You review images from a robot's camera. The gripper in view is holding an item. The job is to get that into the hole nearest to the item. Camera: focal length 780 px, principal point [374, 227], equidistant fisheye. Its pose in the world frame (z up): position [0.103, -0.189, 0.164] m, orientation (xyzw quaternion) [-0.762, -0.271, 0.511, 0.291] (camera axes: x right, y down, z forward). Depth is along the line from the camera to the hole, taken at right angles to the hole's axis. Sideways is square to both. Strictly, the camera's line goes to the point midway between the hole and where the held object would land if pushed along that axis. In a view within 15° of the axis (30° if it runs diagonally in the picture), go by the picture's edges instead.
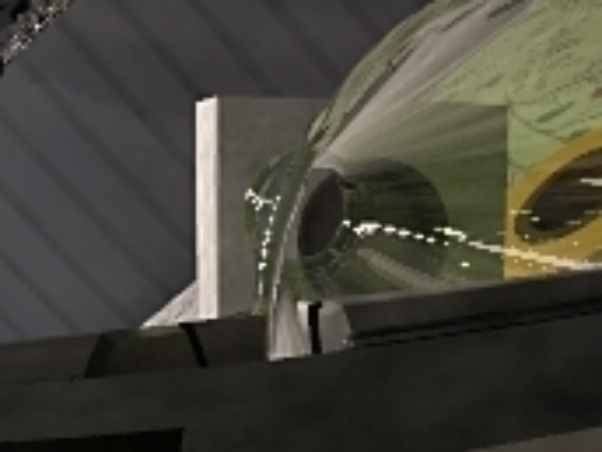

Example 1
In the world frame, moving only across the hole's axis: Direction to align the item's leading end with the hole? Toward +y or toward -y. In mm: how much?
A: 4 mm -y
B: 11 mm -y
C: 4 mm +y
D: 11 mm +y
D
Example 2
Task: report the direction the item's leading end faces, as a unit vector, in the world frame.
[-0.97, -0.12, 0.22]
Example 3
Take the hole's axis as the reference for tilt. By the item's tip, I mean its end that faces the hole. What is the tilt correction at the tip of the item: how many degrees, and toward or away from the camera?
14° away from the camera
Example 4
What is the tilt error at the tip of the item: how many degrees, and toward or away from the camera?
14° toward the camera
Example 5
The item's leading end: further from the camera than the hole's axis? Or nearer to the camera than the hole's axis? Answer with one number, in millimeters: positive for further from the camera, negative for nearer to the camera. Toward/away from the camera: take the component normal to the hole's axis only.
-23
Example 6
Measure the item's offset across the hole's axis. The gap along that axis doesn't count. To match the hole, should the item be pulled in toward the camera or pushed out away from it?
Pushed out
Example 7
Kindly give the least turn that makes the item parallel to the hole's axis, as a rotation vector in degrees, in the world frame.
[0, -13, -7]
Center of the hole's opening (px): [375, 238]
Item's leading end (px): [300, 211]
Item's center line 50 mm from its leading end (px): [429, 257]
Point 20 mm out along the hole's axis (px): [404, 249]
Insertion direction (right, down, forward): [-0.33, -0.12, 0.94]
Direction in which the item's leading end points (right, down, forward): [-0.54, -0.18, 0.82]
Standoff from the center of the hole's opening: 8 mm
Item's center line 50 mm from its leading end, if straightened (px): [370, 238]
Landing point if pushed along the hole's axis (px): [292, 207]
